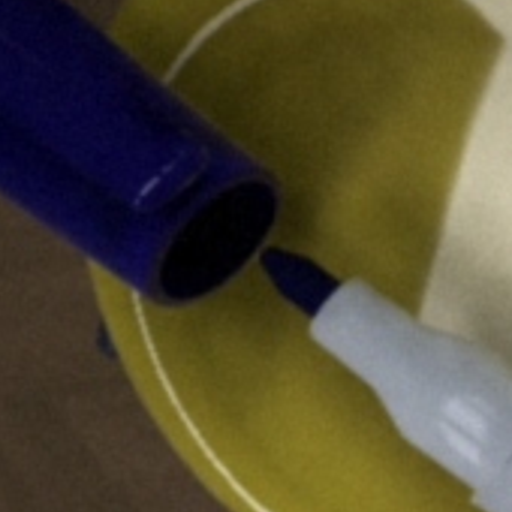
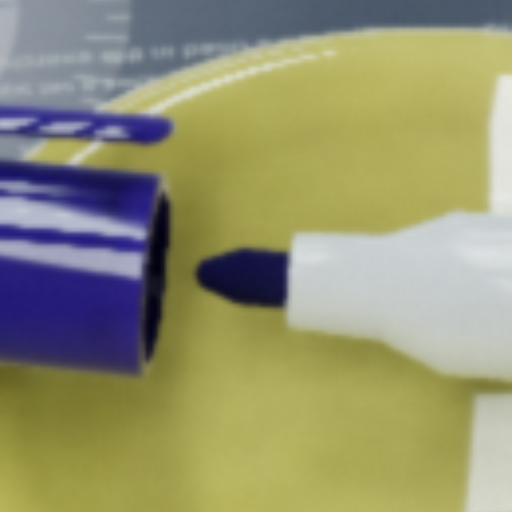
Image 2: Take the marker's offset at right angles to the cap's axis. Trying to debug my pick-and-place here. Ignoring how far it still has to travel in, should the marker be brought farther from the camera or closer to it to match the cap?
Closer
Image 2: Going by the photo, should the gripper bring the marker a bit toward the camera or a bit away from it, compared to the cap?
A bit toward the camera, 1.5 mm.
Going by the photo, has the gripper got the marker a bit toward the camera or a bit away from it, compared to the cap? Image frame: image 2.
A bit away from the camera, 1.5 mm.
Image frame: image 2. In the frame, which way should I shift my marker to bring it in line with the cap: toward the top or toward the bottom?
bottom
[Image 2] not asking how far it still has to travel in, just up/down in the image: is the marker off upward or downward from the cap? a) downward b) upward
b
